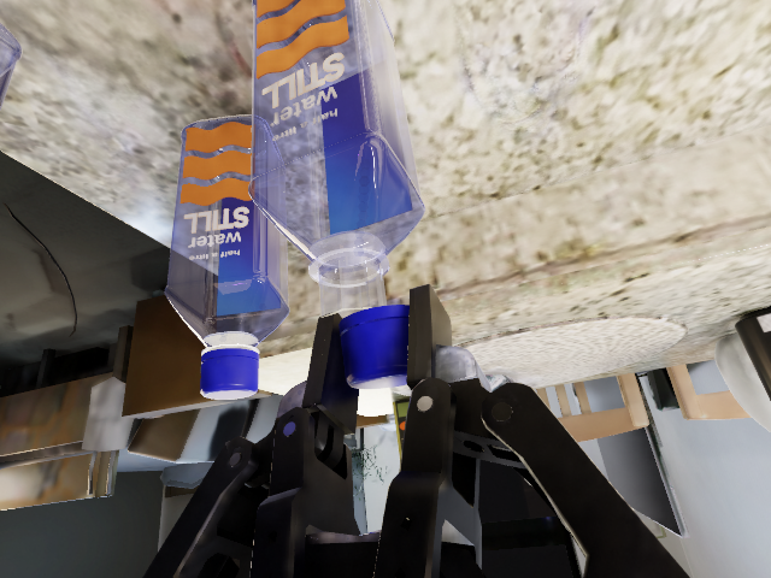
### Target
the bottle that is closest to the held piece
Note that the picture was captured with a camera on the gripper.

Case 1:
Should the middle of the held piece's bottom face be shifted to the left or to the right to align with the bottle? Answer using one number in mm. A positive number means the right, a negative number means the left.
-10.4
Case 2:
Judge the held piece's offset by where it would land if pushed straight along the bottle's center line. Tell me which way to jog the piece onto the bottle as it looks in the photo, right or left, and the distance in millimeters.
Left, 10.4 millimeters
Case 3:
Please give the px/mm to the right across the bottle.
2.7
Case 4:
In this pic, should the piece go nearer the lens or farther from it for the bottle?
Farther
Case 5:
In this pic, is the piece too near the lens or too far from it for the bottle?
Too near
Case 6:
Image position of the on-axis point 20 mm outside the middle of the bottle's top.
(359, 372)
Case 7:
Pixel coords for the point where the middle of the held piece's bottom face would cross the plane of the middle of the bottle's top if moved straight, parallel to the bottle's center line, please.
(381, 311)
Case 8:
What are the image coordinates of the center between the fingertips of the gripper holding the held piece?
(384, 318)
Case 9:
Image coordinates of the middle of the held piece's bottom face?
(382, 319)
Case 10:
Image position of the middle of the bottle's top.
(354, 320)
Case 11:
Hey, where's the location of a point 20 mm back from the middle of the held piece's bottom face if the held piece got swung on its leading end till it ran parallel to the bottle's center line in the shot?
(389, 374)
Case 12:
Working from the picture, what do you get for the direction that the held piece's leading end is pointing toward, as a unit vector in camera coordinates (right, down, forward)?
[-0.14, -0.92, 0.35]
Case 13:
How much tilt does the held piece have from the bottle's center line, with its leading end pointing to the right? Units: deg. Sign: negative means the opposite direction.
-1
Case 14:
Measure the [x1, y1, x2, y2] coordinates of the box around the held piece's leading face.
[339, 304, 426, 332]
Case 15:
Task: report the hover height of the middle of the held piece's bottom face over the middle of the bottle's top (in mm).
3.4 mm
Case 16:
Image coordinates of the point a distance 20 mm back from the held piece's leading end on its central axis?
(390, 375)
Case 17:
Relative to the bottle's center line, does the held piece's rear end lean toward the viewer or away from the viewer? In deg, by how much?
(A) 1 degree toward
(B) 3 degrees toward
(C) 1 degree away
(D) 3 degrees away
D
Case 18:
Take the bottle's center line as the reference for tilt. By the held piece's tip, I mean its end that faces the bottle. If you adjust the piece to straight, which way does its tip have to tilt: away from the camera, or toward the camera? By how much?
Away from the camera, 3 degrees
